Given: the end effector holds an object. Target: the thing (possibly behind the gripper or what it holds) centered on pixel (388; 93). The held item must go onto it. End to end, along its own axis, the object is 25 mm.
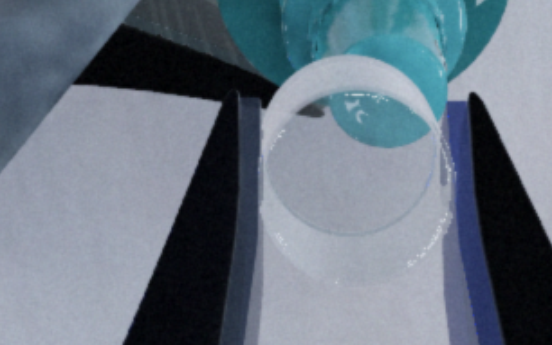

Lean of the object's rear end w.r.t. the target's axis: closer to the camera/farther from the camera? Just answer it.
Closer

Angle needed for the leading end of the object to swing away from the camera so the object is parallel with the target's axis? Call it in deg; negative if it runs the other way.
-17

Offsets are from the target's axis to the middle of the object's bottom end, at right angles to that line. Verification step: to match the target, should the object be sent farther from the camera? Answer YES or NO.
NO

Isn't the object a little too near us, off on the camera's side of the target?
No

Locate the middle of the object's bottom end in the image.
(349,145)

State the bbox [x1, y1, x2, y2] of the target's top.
[327, 35, 448, 150]

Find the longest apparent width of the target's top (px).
122 px

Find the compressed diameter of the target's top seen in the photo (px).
113 px

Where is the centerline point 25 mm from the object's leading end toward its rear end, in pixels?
(357,187)

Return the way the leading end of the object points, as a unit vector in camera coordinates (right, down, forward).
[0.01, 0.06, 1.00]

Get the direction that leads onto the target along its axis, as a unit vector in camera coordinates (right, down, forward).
[0.00, -0.22, 0.97]

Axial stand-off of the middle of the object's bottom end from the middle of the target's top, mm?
6 mm

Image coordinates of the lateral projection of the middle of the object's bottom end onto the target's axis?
(392,116)

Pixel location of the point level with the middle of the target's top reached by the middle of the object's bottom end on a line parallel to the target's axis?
(346,121)
